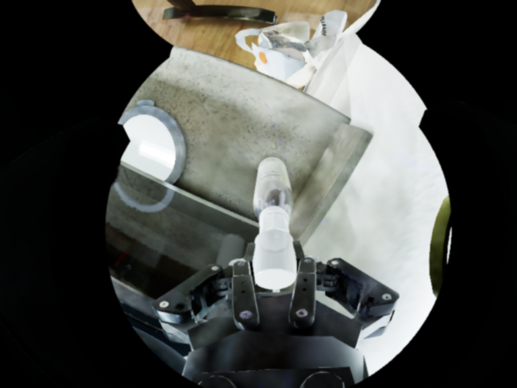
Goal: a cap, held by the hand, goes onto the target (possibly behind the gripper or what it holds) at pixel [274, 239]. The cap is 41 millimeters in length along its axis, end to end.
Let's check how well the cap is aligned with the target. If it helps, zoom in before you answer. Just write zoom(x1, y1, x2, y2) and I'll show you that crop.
zoom(220, 200, 320, 300)
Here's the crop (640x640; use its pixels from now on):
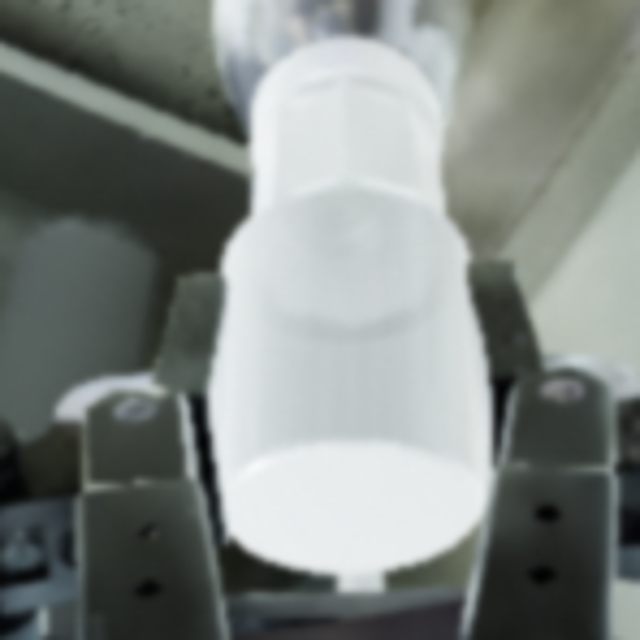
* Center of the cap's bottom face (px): x=346, y=272
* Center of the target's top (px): x=348, y=253
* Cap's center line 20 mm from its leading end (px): x=349, y=382
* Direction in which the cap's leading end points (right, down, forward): [0.03, -0.57, 0.82]
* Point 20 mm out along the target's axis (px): x=351, y=342
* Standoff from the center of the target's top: 6.6 mm
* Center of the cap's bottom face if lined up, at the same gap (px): x=349, y=281
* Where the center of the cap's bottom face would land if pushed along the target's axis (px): x=345, y=245

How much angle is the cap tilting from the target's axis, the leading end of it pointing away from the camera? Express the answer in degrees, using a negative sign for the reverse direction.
-10

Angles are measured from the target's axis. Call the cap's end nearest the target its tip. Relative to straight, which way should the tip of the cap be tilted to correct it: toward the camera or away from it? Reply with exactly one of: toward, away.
away
